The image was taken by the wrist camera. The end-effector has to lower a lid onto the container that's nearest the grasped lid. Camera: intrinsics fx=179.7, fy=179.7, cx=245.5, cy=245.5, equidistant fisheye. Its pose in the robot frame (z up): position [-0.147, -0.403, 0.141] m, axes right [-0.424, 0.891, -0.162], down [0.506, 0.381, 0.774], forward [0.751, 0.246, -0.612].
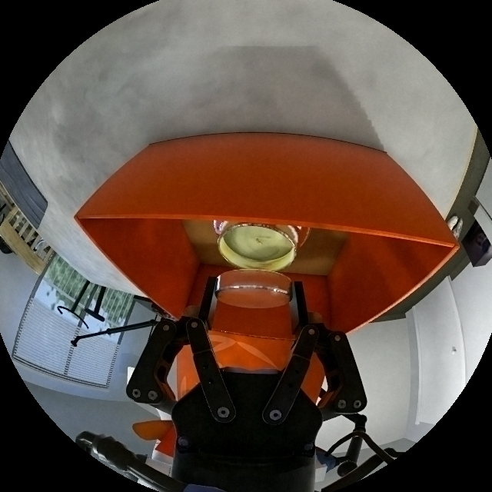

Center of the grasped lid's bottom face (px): (253, 284)
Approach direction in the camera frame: [0.16, -0.77, 0.61]
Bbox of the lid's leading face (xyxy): [215, 268, 292, 295]

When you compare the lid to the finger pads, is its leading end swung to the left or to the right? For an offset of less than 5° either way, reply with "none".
none

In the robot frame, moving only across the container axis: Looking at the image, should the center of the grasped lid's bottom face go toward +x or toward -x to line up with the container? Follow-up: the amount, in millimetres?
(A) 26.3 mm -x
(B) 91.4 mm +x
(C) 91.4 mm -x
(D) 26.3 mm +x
A
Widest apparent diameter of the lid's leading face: 77 px
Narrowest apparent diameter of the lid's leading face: 27 px

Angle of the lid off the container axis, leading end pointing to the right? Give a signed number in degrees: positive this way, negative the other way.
-6.1

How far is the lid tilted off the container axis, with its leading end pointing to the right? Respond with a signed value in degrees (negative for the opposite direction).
-6.1
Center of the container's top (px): (256, 253)
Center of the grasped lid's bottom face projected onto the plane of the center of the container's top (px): (255, 273)

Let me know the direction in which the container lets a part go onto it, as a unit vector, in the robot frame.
[0.00, 0.00, -1.00]

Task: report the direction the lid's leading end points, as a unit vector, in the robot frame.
[-0.06, -0.14, -0.99]
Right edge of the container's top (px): (295, 259)
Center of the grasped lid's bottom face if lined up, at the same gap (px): (254, 265)
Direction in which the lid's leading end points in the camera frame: [0.06, -0.85, 0.53]

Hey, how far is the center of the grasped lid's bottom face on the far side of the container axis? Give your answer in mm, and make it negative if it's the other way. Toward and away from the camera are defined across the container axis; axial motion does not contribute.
29.5

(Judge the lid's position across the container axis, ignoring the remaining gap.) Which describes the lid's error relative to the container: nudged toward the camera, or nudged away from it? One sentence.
It's nudged away from the camera.

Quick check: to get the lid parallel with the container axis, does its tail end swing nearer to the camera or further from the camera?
Nearer

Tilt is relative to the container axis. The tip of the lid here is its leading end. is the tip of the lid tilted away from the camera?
no
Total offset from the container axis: 29.6 mm
